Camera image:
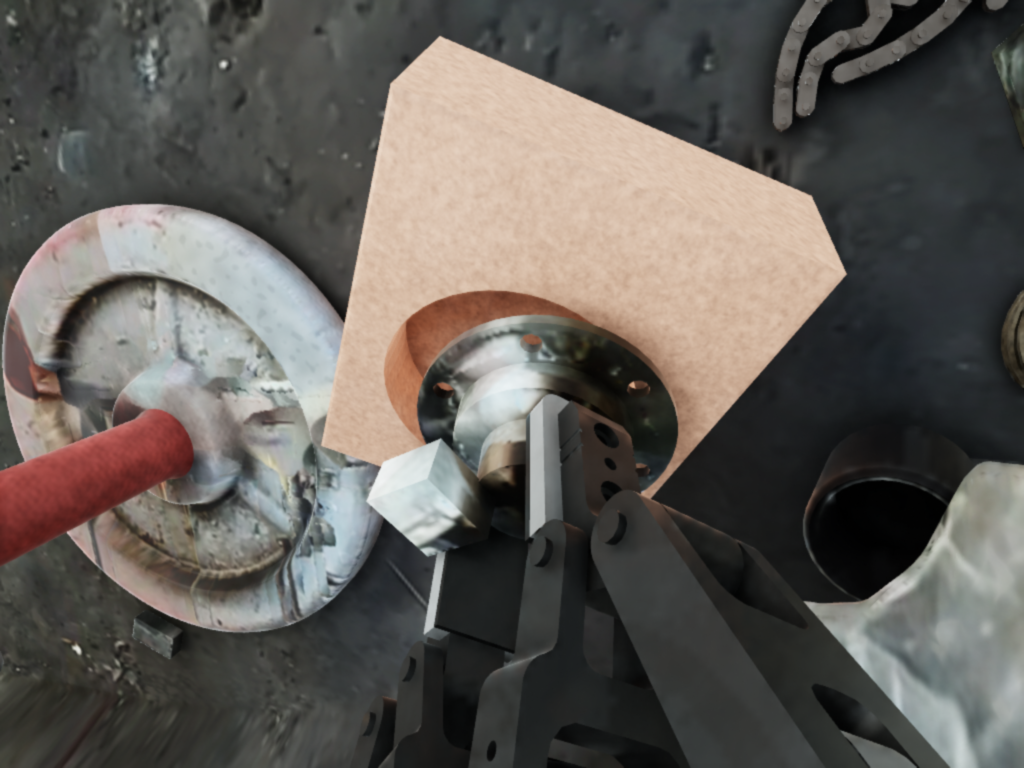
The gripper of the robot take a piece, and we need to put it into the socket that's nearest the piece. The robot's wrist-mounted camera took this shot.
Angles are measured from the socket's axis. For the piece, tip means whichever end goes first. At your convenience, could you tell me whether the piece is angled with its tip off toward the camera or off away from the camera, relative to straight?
Away
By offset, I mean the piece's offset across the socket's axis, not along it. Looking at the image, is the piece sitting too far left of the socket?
No
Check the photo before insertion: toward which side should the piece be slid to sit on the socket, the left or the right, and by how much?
The left, 12.0 mm
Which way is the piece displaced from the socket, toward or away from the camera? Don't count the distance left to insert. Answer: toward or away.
toward
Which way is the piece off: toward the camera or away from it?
Toward the camera, 4.6 mm.
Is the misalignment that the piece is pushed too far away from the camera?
No
